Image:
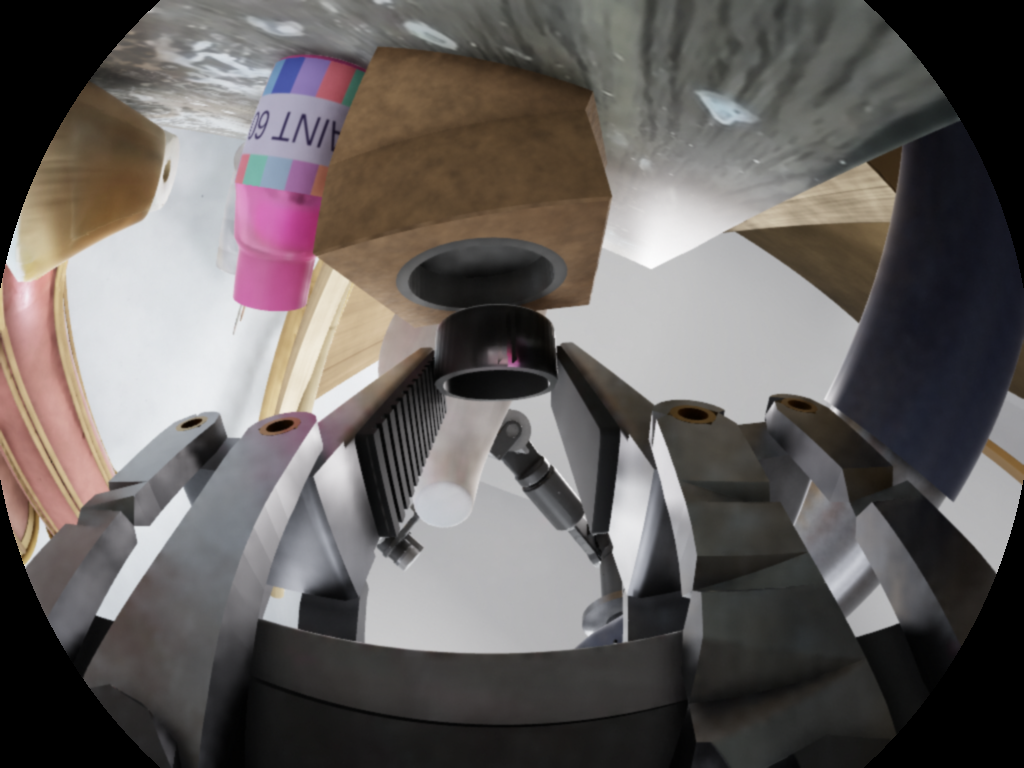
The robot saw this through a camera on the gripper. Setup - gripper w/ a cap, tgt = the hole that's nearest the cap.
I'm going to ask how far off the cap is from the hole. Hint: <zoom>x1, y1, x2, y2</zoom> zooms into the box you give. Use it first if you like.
<zoom>360, 170, 630, 440</zoom>
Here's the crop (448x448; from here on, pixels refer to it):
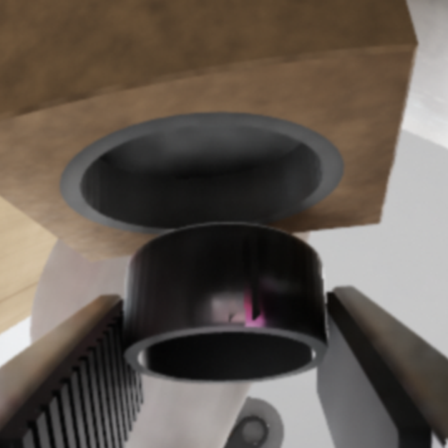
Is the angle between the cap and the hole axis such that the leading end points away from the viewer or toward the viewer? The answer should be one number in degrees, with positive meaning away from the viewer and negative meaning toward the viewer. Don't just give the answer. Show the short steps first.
If it were straight, the cap would be seen about 73° from end-on
It's seen about 65° from end-on
Its rear end leans 73 - 65 = 8° toward the viewer, so its leading end points away from the viewer
Answer: 8
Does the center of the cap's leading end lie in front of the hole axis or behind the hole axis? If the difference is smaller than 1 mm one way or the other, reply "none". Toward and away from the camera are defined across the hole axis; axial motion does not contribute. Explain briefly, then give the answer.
Leading end at (224, 266), hole at (202, 186)
Gap along the axis ≈ 8.0 mm
Pushed straight in, it lands at (221, 225)
Its miss has a component of 40.0 px away from the viewer
Scale that way ≈ 2.24 px/mm
Offset = 40.0 / 2.24 = 17.9 mm
Answer: behind
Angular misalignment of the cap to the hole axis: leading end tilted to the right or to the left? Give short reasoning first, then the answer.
Leading end at (224, 266)
10 mm back along its center line: (225, 318)
If it were straight, that would be at (228, 320)
The difference has a component of 3.3 px to the left
At about 5.72 px/mm, that's 3.3 / 5.72 = 0.6 mm
Its rear end leans asin(0.6 / 10) = 3° that way, so its leading end points to the right
Answer: right
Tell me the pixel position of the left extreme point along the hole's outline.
(83, 198)
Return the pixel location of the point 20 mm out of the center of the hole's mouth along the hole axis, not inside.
(211, 311)
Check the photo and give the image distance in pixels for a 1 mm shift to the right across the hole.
6.5
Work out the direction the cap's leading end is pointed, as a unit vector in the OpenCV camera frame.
[-0.04, -0.96, 0.28]
